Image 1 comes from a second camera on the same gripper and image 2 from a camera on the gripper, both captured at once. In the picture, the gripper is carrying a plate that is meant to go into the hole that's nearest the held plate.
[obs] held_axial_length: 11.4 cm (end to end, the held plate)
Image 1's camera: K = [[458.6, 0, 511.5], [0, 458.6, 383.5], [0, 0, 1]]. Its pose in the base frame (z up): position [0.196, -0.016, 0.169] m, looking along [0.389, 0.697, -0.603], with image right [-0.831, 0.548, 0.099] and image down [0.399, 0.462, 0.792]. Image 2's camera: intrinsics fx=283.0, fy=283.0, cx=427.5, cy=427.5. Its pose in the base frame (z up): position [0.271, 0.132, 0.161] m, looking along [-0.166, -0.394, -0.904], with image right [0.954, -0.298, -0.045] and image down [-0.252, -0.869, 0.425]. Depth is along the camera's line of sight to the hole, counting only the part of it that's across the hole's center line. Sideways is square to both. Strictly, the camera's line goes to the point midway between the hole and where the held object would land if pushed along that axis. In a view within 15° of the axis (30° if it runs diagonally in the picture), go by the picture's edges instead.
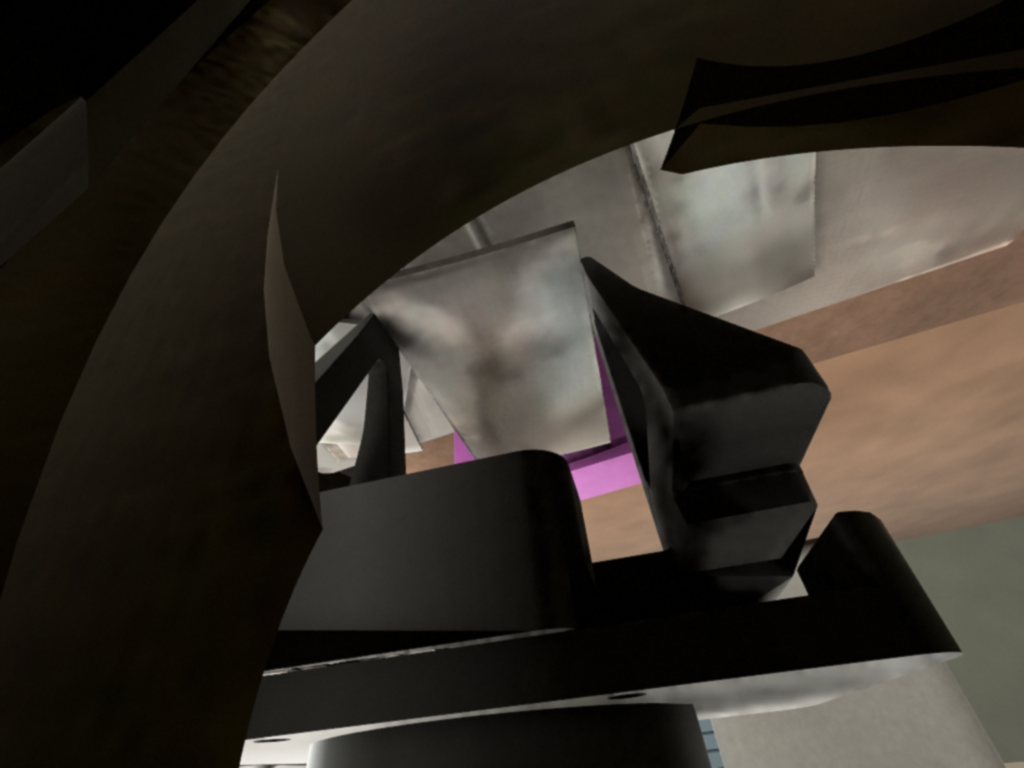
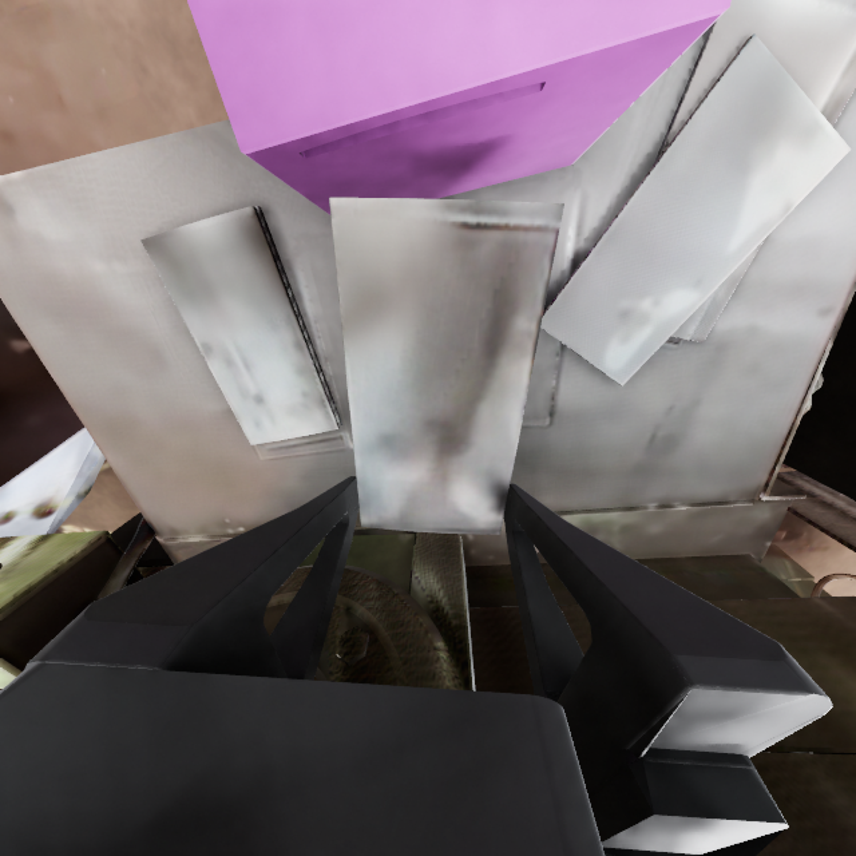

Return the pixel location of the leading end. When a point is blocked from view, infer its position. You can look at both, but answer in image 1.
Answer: (544, 454)
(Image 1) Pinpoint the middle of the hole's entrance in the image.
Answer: (566, 459)
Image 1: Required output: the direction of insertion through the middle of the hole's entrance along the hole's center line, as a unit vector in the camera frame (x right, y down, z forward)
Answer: [0.45, 0.50, 0.74]
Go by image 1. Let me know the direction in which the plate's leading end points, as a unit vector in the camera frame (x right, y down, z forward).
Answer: [0.25, 0.58, 0.78]
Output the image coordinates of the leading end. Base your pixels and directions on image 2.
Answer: (445, 201)
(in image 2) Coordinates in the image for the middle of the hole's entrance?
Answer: (416, 121)
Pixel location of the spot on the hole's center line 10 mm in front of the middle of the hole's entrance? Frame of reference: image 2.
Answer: (424, 172)
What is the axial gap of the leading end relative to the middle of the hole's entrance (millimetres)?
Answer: 18.0
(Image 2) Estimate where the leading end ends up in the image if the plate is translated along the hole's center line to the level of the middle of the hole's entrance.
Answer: (432, 106)
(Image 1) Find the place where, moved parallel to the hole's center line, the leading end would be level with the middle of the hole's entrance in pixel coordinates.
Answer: (559, 469)
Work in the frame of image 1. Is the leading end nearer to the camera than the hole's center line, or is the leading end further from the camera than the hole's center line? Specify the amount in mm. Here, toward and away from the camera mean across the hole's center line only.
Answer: 1.1 mm nearer
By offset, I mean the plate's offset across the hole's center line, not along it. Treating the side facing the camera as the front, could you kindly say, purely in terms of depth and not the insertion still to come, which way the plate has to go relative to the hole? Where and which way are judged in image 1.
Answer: Toward the back
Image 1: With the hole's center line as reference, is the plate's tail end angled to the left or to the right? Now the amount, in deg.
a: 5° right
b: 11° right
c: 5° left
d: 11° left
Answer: b
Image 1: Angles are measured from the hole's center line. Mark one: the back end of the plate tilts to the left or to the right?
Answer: right
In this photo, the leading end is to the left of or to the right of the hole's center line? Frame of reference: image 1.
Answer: left
